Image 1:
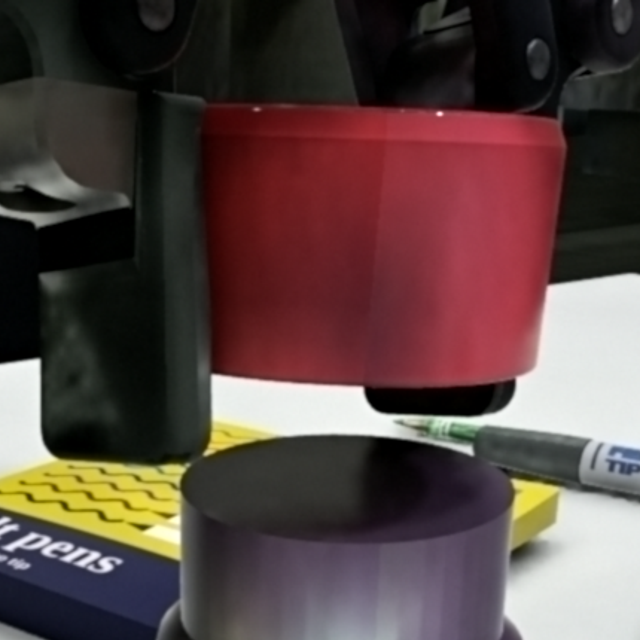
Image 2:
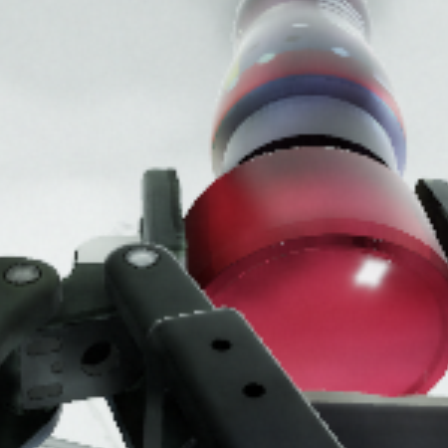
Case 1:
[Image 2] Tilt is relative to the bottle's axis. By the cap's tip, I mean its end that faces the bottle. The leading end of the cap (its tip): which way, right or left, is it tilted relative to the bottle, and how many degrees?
Left, 6°
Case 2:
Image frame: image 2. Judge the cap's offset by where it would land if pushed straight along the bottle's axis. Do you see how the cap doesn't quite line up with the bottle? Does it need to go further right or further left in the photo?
It needs to go further right.
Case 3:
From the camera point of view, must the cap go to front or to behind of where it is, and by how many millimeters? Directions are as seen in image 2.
To behind, 2.6 mm
